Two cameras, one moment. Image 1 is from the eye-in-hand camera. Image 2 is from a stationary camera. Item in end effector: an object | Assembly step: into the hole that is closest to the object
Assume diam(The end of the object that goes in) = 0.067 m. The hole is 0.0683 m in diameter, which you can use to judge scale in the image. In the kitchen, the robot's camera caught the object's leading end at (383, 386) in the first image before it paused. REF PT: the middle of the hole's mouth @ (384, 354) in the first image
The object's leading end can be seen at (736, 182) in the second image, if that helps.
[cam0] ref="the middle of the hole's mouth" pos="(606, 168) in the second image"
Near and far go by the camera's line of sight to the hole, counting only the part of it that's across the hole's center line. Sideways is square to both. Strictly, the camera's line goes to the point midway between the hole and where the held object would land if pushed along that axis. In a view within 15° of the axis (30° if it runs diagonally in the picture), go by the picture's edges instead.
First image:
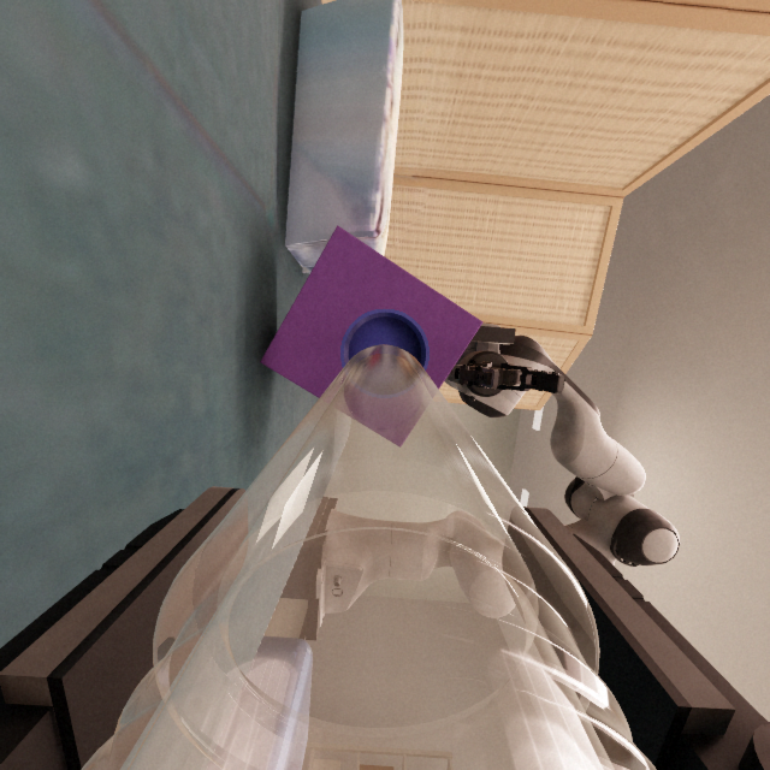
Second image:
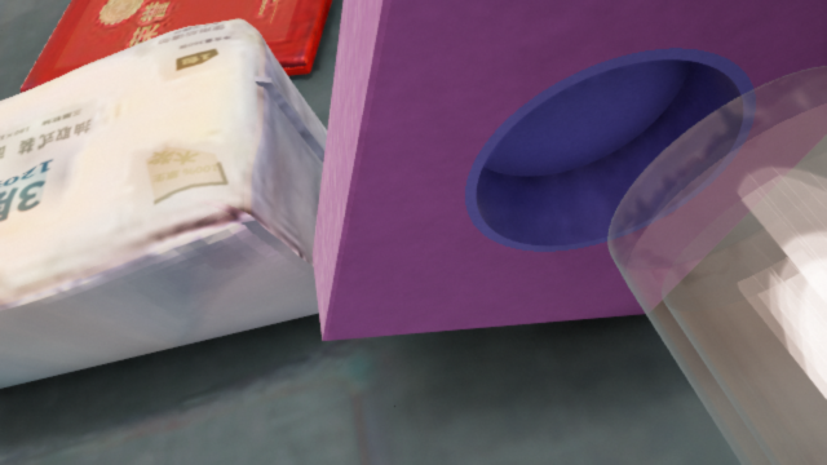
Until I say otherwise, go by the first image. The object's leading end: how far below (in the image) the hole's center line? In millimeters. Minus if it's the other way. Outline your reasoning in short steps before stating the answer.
Leading end at (383, 386), hole at (384, 354)
Gap along the axis ≈ 16.0 mm
Pushed straight in, it lands at (383, 384)
Its miss has a component of 29.9 px down in the image
Scale that way ≈ 1.19 px/mm
Offset = 29.9 / 1.19 = 25.1 mm
Answer: 25.1

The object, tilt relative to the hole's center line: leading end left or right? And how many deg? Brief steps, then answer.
Leading end at (383, 386)
50 mm back along its center line: (383, 408)
If it were straight, that would be at (383, 398)
The difference has a component of 0.5 px left
At about 1.67 px/mm, that's 0.5 / 1.67 = 0.3 mm
Its back end leans asin(0.3 / 50) = 0° that way
Answer: 0 deg

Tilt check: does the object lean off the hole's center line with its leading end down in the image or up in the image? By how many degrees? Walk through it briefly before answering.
Leading end at (383, 386)
50 mm back along its center line: (383, 408)
If it were straight, that would be at (383, 398)
The difference has a component of 10.8 px down in the image
At about 1.64 px/mm, that's 10.8 / 1.64 = 6.6 mm
Its back end leans asin(6.6 / 50) = 8° that way, so its leading end points up in the image
Answer: Up, 8 deg
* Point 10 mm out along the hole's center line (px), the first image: (385, 354)
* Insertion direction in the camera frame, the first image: [0.00, -0.13, 0.99]
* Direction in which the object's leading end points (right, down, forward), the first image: [0.00, -0.26, 0.97]
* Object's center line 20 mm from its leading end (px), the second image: (793, 248)
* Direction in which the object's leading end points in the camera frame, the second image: [-0.31, -0.75, 0.58]
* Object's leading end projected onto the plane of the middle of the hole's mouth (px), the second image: (705, 133)
